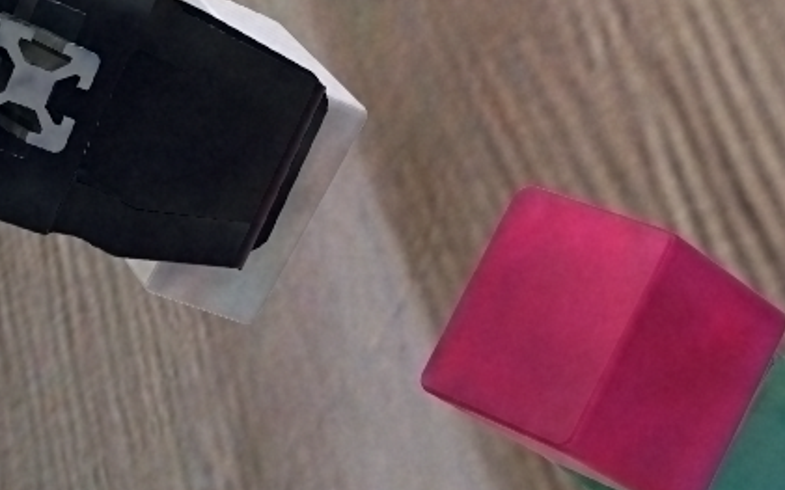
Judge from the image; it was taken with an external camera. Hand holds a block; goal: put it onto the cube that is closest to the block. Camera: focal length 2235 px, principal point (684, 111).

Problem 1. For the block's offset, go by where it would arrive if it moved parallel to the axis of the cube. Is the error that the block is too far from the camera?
Yes
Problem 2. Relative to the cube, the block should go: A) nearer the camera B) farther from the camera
A
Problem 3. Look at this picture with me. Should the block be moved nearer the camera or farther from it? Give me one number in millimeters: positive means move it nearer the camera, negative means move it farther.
+17.6 mm
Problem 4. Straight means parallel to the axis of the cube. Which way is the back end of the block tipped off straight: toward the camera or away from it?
The back end is tipped away from the camera.
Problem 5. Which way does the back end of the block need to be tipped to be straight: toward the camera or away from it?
The back end needs to be tipped toward the camera.
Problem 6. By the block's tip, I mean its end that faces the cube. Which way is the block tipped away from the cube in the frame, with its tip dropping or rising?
rising
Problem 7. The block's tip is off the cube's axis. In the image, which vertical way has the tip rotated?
Up
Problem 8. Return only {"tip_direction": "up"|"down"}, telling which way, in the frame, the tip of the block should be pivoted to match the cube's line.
{"tip_direction": "down"}
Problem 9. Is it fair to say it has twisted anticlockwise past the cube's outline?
No
